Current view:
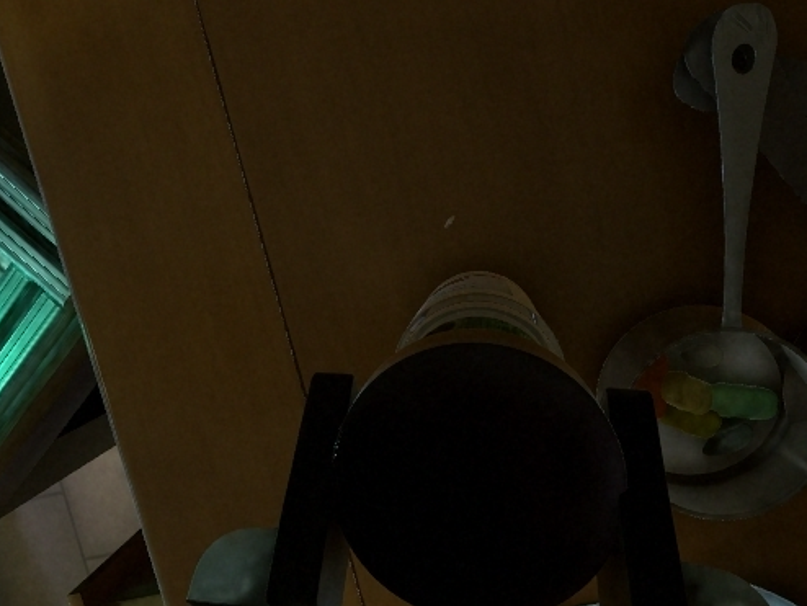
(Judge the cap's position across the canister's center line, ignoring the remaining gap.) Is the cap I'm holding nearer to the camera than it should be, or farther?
It's farther than it should be.
